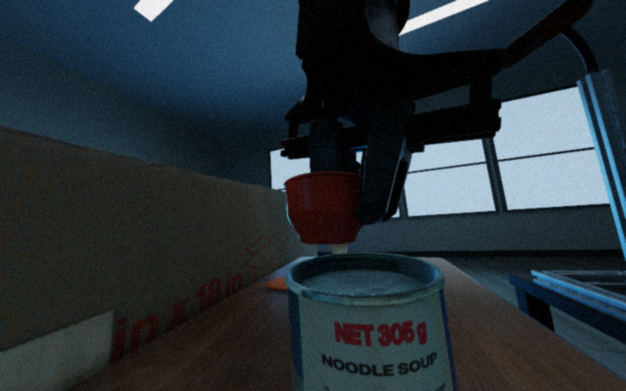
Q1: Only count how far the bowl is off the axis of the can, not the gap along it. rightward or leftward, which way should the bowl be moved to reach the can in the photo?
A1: rightward
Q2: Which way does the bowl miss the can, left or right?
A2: left
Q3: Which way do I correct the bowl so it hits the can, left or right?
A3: right
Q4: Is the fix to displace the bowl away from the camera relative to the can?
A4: No
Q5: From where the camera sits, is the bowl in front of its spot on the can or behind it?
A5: behind
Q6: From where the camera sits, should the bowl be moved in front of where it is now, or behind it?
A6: in front
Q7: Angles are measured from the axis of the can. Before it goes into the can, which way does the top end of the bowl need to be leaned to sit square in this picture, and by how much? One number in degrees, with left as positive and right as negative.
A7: 2.6°
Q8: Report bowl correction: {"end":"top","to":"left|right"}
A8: {"end":"top","to":"left"}
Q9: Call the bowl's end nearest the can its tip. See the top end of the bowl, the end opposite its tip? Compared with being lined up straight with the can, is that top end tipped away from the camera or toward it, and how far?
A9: Away from the camera, 5.0 degrees.
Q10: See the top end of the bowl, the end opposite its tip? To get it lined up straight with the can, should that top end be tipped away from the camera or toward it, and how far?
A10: Toward the camera, 5.0 degrees.
